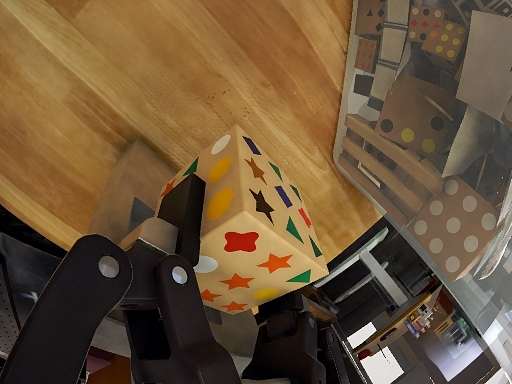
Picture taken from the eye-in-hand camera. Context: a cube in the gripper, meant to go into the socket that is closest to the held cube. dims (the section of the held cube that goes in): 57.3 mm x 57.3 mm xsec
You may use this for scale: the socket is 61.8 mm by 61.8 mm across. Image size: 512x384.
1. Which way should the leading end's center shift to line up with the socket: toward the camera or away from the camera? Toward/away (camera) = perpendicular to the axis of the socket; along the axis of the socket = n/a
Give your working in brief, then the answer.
Leading end at [194, 252], socket at [174, 260]
Gap along the axis ≈ 10.4 mm
Pushed straight in, it lands at [180, 262]
Its miss has a component of 3.9 px away from the camera
Scale that way ≈ 0.94 px/mm
Offset = 3.9 / 0.94 = 4.1 mm
Final answer: Toward
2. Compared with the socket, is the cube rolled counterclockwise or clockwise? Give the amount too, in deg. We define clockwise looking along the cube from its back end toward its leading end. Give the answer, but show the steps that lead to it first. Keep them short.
Across its leading end, its midline runs from [150, 227] to [230, 271]
Matched to the socket, that would run from [149, 228] to [230, 271]
So it's rolled about 1° clockwise
Final answer: Clockwise, 1°
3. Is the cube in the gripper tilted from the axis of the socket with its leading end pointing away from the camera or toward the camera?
Away
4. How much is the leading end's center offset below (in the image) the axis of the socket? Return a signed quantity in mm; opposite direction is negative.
2.9
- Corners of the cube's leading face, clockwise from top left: [160, 189], [228, 235], [232, 315], [138, 279]
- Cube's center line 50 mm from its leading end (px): [269, 205]
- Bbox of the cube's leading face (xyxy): [138, 189, 232, 315]
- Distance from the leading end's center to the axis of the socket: 5.1 mm
